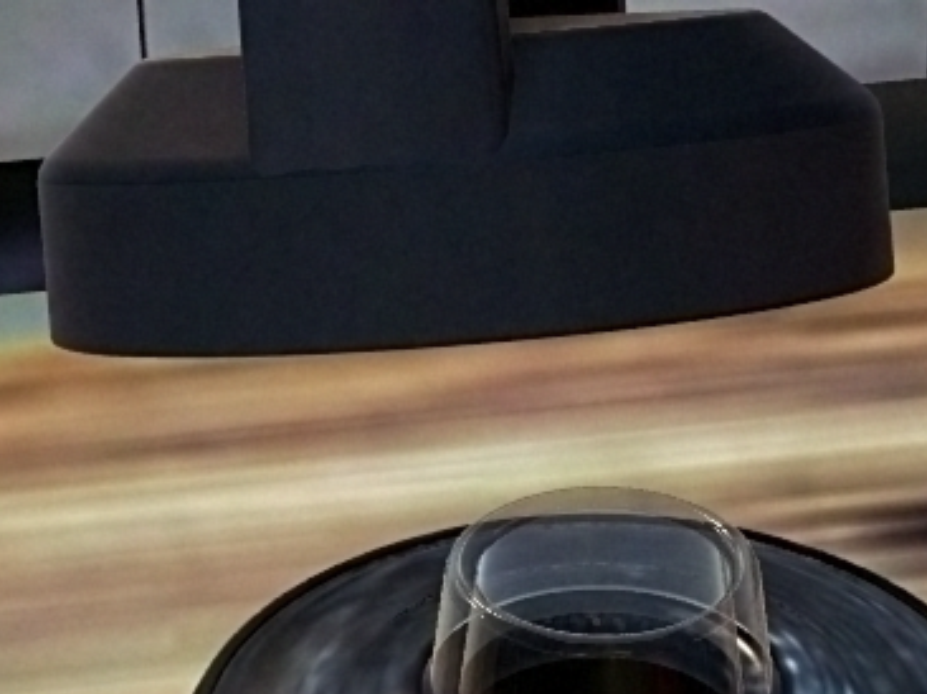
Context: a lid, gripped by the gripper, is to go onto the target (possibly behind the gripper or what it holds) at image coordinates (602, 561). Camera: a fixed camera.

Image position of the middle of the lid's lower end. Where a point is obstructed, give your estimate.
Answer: [473, 306]
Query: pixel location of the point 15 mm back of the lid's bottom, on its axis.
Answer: [459, 138]
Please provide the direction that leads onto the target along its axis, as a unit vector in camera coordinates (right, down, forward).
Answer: [0.00, 0.84, 0.54]
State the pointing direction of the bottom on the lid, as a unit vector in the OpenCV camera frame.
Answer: [0.08, 0.98, 0.16]
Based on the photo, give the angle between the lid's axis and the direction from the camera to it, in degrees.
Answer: 85
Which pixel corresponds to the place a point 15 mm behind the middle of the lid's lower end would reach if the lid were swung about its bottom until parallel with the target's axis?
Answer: [471, 154]
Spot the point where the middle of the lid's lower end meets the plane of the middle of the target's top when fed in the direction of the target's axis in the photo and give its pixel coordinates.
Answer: [474, 481]
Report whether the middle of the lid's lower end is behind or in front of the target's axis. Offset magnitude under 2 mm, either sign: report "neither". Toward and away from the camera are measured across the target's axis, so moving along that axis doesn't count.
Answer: Behind
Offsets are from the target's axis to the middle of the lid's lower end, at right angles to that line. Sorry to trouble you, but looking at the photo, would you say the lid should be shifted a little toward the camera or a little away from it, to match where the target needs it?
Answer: toward
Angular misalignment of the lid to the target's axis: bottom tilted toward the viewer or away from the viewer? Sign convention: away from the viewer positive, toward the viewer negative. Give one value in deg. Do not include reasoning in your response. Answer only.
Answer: -23
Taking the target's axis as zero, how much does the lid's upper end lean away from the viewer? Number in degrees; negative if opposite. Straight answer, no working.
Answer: 23
